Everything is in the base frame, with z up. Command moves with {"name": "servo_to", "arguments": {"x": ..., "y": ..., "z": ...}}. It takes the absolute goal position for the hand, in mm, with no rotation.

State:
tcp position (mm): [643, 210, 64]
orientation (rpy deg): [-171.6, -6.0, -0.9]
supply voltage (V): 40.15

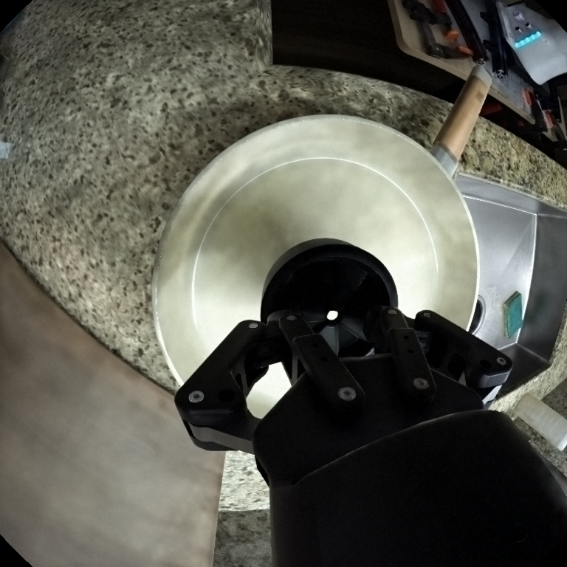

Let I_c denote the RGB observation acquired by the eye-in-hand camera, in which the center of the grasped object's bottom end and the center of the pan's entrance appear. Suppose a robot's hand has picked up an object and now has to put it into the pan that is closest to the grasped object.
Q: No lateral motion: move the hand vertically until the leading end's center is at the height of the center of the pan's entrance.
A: {"name": "servo_to", "arguments": {"x": 643, "y": 210, "z": 59}}

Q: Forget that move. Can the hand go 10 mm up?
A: {"name": "servo_to", "arguments": {"x": 643, "y": 210, "z": 74}}
